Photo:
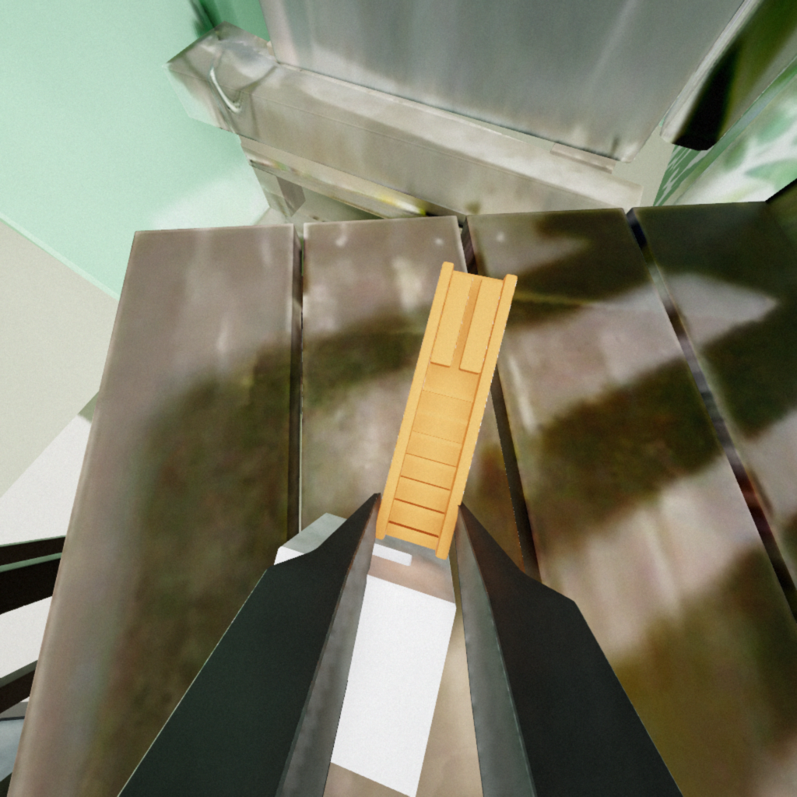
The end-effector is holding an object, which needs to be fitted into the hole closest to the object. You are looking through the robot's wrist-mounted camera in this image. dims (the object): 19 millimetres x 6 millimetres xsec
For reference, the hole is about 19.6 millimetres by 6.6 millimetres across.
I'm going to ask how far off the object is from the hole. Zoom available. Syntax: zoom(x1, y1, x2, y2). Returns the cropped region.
zoom(250, 320, 590, 660)
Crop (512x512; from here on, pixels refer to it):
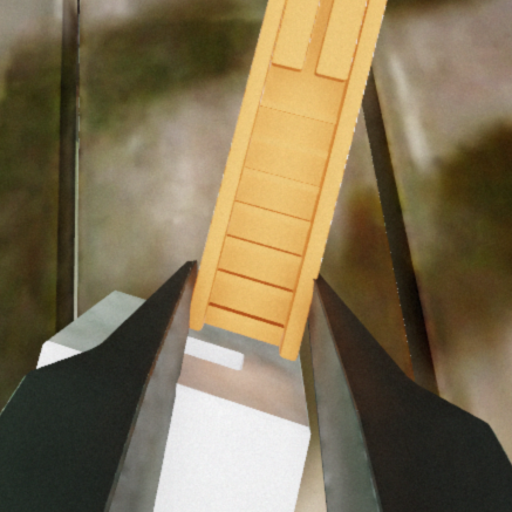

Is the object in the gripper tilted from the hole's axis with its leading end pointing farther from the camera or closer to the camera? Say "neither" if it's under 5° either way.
neither

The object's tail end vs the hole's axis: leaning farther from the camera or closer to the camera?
closer

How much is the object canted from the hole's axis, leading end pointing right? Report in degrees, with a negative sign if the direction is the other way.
-1

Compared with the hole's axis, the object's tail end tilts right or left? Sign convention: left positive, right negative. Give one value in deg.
-1

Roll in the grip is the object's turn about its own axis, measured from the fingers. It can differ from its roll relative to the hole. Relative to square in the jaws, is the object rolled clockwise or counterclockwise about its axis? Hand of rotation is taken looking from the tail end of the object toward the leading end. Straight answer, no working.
clockwise

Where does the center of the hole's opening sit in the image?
(187, 344)

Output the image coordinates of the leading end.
(240, 337)

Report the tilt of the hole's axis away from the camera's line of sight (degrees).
67°

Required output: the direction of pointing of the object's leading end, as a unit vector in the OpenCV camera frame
[-0.25, 0.97, -0.03]

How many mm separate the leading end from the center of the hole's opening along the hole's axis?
3.8 mm

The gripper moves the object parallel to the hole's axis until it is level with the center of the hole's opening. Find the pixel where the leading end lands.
(234, 360)

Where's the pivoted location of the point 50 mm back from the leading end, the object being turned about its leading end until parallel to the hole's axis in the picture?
(307, 55)
